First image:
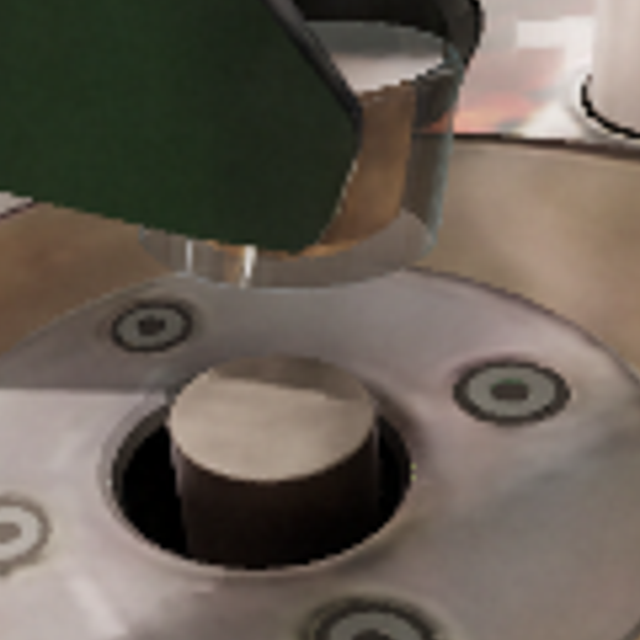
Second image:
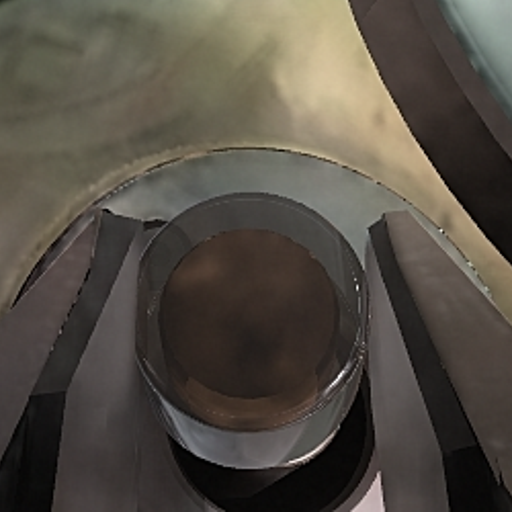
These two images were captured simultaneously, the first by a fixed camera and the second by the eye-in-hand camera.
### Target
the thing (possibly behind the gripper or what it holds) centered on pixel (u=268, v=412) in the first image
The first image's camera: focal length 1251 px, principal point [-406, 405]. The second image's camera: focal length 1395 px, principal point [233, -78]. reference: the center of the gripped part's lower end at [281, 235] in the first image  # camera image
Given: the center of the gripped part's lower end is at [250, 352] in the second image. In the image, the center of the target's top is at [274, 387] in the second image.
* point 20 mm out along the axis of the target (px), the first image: [250, 251]
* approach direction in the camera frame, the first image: [0.38, 0.73, 0.57]
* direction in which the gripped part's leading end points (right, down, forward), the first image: [0.19, 0.86, 0.48]
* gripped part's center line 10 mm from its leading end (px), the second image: [249, 324]
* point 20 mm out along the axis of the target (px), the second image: [319, 349]
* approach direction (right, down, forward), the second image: [-0.22, 0.49, 0.84]
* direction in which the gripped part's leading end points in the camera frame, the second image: [0.02, 0.55, 0.84]
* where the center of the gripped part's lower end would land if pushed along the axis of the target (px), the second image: [218, 383]
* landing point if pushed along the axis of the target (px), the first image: [293, 367]

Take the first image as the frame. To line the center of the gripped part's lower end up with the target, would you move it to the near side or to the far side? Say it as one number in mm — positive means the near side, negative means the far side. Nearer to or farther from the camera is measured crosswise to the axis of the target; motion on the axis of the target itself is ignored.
+6.4

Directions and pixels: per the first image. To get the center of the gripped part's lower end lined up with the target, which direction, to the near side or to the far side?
near side

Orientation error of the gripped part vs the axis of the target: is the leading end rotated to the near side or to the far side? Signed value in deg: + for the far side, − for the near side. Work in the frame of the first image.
-12

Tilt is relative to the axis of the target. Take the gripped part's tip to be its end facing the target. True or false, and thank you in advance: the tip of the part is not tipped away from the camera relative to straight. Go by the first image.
True

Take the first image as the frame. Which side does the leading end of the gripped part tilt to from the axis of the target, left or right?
left

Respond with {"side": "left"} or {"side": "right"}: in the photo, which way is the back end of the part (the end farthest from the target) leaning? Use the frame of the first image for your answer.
{"side": "right"}

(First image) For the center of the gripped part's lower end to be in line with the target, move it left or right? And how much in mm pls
2.6 mm left

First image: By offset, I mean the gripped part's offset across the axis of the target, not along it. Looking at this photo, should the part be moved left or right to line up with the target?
It should be moved left.

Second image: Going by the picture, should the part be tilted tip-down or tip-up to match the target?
tip-up

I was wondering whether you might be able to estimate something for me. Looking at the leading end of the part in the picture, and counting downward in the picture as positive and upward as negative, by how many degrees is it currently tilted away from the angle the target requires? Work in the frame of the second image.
+3°
